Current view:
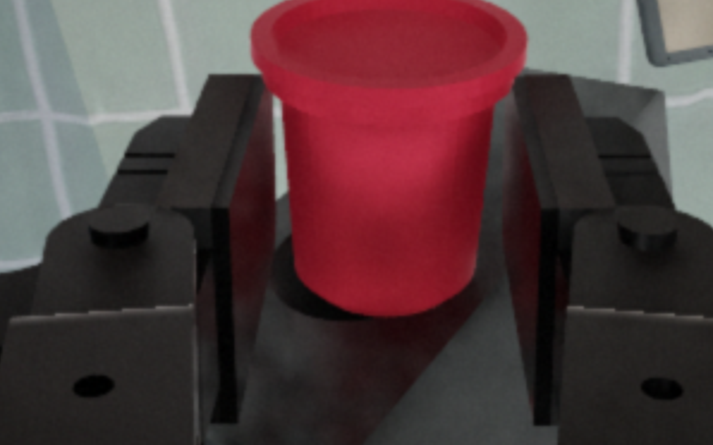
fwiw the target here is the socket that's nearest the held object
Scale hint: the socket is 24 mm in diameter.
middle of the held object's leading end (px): (384, 275)
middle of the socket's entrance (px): (366, 256)
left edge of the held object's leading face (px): (299, 279)
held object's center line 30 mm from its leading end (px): (388, 34)
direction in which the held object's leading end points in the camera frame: [-0.01, 0.93, 0.37]
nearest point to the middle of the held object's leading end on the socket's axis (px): (364, 243)
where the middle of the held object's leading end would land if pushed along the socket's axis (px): (387, 289)
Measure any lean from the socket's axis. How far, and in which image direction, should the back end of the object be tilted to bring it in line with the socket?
10.4° to the left
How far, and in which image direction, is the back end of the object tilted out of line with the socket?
10.4° to the right
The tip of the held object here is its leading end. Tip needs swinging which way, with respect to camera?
Away from the camera.
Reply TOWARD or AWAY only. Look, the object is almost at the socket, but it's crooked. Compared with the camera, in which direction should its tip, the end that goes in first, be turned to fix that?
AWAY
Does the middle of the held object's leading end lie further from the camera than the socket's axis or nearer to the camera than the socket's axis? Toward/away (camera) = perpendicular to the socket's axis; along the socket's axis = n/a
nearer
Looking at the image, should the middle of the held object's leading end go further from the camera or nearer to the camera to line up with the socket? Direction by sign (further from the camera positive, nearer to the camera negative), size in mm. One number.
7.2
